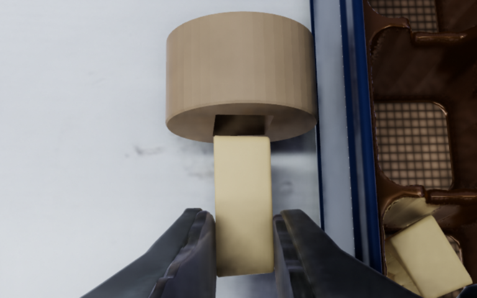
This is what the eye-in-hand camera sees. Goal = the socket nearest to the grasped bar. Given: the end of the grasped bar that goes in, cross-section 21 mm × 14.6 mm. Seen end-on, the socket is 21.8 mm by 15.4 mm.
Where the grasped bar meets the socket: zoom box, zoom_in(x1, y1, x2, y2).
zoom_in(90, 58, 330, 298)
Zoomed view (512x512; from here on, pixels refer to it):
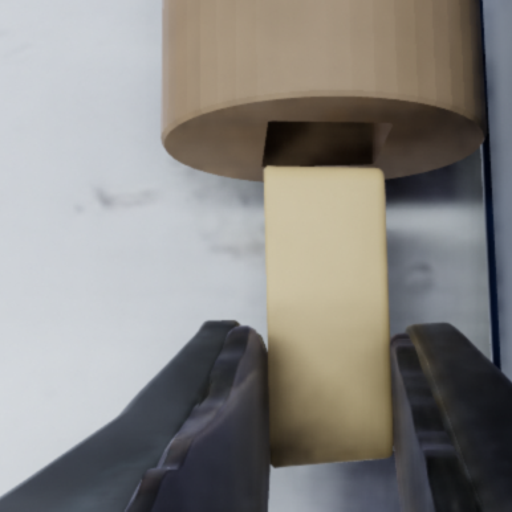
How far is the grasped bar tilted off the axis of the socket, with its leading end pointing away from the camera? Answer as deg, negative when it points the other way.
-7
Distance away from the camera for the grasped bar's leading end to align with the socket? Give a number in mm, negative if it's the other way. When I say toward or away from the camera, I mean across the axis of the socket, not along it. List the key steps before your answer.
Leading end at (323,173), socket at (324,145)
Gap along the axis ≈ 4.2 mm
Pushed straight in, it lands at (322,141)
Its miss has a component of 4.4 px toward the camera
Scale that way ≈ 2.13 px/mm
Offset = 4.4 / 2.13 = 2.1 mm
Answer: 2.1
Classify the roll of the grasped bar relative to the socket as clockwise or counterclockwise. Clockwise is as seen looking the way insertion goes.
counterclockwise
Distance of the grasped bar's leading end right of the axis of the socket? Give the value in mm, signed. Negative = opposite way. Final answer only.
-0.2
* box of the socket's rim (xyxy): [261, 120, 391, 166]
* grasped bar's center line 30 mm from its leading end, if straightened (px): (328,411)
